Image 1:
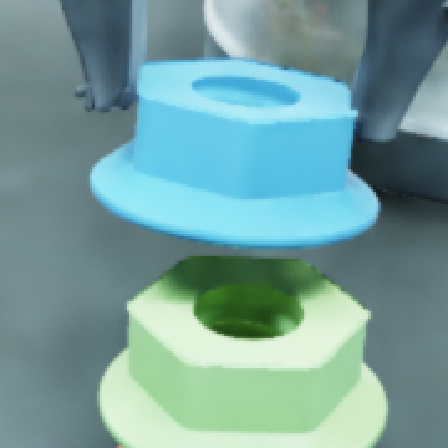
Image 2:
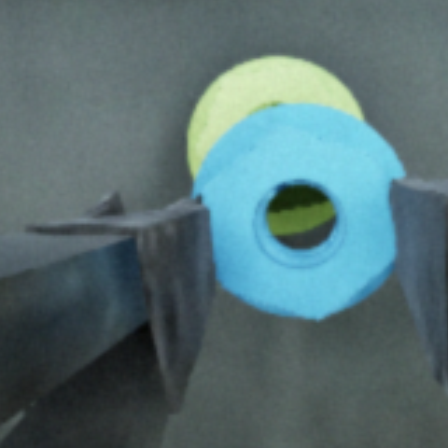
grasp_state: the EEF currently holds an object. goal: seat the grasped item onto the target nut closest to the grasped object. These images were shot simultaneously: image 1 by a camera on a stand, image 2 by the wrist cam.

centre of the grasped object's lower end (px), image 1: [234, 199]
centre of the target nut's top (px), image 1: [248, 308]
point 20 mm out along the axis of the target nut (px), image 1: [259, 146]
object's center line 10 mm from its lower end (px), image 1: [243, 116]
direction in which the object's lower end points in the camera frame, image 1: [-0.10, 0.88, 0.45]
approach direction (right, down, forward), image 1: [-0.05, 0.83, 0.56]
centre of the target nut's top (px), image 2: [276, 138]
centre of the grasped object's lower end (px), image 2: [301, 211]
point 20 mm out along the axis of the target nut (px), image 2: [273, 123]
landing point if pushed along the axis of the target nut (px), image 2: [300, 211]
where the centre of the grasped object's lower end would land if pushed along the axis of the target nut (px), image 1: [231, 254]
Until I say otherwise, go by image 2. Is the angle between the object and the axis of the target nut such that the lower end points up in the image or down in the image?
up
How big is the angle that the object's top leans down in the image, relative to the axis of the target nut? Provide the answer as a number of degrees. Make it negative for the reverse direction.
8
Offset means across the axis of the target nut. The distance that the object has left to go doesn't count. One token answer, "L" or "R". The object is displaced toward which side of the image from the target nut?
R
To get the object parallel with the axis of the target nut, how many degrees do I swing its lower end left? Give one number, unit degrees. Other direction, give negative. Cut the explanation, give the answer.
2
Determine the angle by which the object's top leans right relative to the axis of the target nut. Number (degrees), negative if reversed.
-2
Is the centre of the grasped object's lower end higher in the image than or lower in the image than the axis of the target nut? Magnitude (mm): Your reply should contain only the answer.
lower, 12.4 mm
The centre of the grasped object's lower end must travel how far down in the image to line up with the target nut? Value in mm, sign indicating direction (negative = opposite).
-12.4
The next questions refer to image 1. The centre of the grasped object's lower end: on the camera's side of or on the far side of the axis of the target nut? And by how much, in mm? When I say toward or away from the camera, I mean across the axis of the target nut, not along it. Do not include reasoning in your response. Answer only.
far side, 12.8 mm
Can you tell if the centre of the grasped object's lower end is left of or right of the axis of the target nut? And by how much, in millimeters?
left, 2.4 mm
